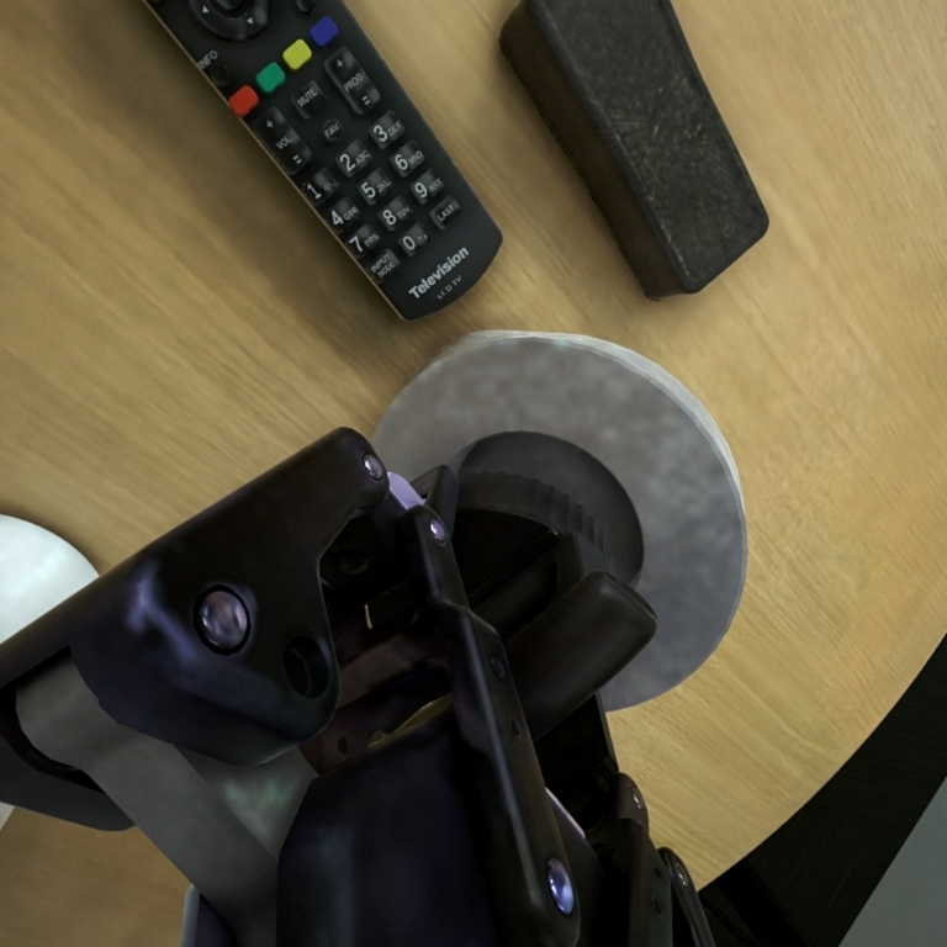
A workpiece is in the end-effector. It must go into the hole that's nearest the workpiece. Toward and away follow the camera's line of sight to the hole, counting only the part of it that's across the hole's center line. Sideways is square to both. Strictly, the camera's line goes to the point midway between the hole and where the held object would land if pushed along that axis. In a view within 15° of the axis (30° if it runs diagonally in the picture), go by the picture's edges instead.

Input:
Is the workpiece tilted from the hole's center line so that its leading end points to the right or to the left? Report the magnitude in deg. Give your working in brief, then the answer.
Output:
Leading end at (497, 573)
20 mm back along its center line: (488, 616)
If it were straight, that would be at (470, 604)
The difference has a component of 21.1 px to the right
At about 3.76 px/mm, that's 21.1 / 3.76 = 5.6 mm
Its tail end leans asin(5.6 / 20) = 16° that way, so its leading end points to the left
=> left, 16 degrees

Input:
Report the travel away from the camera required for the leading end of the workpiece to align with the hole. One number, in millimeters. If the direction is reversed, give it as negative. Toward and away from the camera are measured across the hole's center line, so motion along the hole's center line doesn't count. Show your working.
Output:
Leading end at (497, 573), hole at (526, 541)
Gap along the axis ≈ 9.7 mm
Pushed straight in, it lands at (507, 560)
Its miss has a component of 26.1 px further from the camera
Scale that way ≈ 2.76 px/mm
Offset = 26.1 / 2.76 = 9.5 mm
=> -9.5

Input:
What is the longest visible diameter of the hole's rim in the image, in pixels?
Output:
228 px

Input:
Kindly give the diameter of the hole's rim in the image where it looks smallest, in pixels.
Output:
198 px

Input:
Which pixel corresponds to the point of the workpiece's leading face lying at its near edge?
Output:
(564, 490)

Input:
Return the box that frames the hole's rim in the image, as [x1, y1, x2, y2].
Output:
[427, 431, 643, 641]

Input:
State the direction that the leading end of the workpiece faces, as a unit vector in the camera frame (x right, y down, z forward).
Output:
[0.16, -0.42, 0.89]
